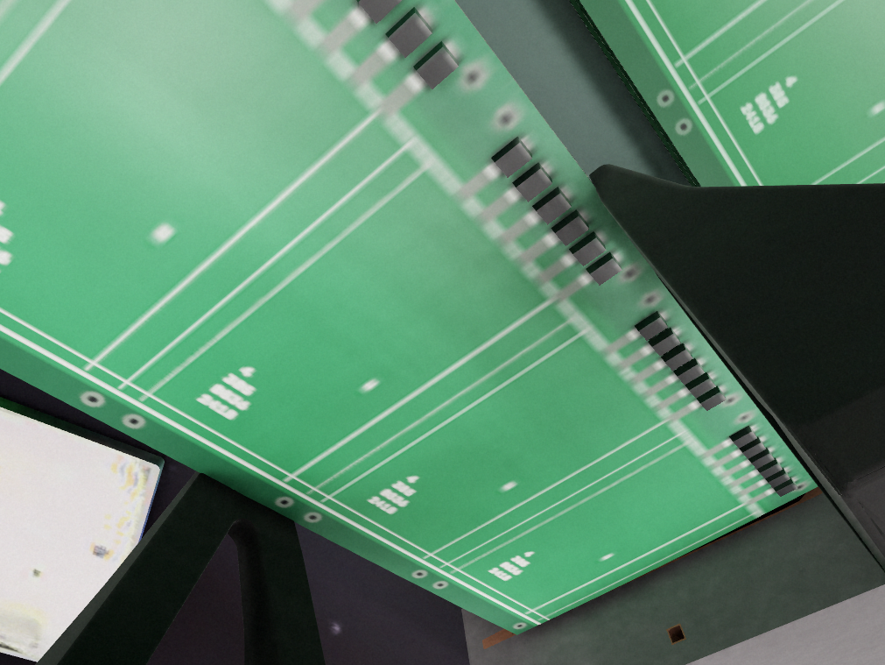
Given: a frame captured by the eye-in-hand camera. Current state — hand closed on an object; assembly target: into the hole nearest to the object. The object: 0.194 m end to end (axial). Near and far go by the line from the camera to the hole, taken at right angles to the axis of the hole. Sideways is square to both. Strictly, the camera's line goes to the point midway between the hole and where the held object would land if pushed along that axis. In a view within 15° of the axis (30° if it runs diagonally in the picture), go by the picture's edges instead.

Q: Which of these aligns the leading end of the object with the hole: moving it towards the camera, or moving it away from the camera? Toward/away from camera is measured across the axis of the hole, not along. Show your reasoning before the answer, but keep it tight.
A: Leading end at (655, 564), hole at (648, 562)
Gap along the axis ≈ 2.2 mm
Pushed straight in, it lands at (659, 567)
Its miss has a component of 11.6 px towards the camera
Scale that way ≈ 4.01 px/mm
Offset = 11.6 / 4.01 = 2.9 mm
So: Away
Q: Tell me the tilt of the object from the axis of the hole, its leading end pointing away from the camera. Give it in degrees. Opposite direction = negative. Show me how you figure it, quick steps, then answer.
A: Leading end at (655, 564)
50 mm back along its center line: (538, 474)
If it were straight, that would be at (540, 476)
The difference has a component of 3.0 px away from the camera
At about 4.04 px/mm, that's 3.0 / 4.04 = 0.7 mm
Its back end leans asin(0.7 / 50) = 1° that way, so its leading end points towards the camera
So: -1
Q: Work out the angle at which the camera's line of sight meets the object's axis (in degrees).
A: 31 degrees
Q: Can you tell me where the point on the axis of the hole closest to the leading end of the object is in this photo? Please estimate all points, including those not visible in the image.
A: (644, 559)
